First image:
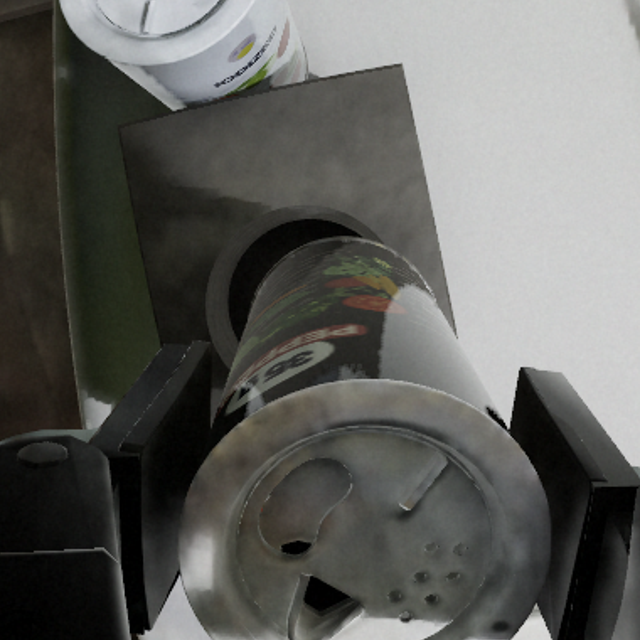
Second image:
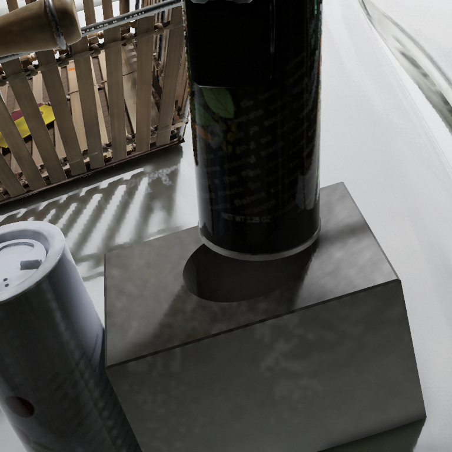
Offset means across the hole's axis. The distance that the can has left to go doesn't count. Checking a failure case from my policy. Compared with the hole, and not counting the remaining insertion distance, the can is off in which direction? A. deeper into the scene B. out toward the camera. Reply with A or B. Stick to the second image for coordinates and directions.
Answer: A
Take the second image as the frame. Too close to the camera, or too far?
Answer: Too far.
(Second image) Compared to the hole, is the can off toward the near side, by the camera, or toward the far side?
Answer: Toward the far side, 7 mm.
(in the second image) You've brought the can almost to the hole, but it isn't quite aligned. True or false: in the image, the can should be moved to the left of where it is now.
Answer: True
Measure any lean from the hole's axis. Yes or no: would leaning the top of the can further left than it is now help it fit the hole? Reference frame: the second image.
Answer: yes
